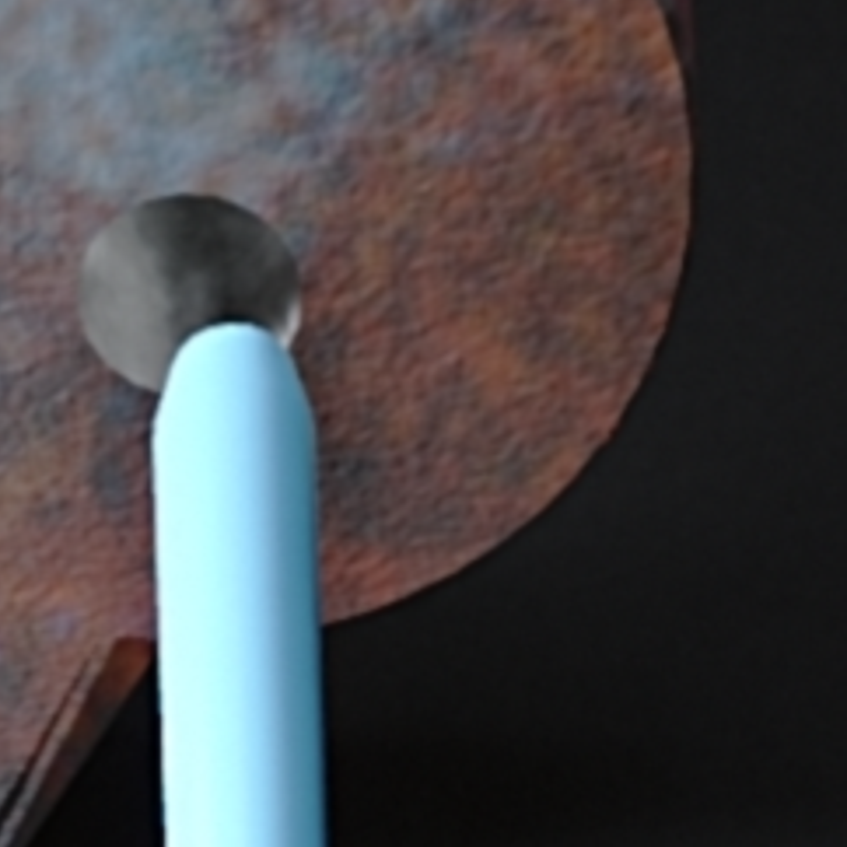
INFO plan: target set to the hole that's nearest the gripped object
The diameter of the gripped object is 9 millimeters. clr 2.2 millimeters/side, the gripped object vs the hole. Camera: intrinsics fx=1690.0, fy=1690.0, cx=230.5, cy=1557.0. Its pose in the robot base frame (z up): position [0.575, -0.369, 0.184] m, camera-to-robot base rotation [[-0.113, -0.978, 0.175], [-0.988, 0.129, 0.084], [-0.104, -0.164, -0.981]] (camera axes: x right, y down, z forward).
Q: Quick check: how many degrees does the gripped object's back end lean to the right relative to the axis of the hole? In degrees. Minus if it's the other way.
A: 1.0
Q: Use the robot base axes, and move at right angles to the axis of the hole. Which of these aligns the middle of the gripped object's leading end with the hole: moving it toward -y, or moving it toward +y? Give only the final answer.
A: +y
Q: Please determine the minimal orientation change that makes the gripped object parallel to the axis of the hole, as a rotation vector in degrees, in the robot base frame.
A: [0, 4, -1]
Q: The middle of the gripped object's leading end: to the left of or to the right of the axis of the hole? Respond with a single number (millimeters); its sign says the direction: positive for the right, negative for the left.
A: 2.5
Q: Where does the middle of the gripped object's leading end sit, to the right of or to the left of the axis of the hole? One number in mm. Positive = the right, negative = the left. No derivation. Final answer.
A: 2.5
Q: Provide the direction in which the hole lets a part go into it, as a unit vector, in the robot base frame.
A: [0.99, -0.10, 0.00]
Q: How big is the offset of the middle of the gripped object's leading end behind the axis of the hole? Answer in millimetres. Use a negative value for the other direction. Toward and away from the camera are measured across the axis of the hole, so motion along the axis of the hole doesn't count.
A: -3.3
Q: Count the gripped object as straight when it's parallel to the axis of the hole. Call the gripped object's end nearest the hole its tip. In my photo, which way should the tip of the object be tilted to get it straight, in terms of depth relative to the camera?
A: Away from the camera
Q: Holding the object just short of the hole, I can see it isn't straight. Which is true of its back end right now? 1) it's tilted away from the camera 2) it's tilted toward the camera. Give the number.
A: 1
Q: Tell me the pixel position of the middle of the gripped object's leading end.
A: (233, 375)
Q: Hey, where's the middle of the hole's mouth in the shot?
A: (189, 301)
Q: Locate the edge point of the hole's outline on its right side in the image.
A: (302, 300)
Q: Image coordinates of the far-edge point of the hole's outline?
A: (191, 396)
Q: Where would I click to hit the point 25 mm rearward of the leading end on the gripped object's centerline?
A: (246, 790)
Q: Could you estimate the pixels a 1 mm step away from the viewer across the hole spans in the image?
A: 15.0
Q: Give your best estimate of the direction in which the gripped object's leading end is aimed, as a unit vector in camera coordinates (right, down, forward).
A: [-0.03, -0.99, 0.10]
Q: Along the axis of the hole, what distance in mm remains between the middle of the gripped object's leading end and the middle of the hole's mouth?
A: 8.3 mm
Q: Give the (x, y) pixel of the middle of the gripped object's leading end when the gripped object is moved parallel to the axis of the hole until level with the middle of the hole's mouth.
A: (231, 250)
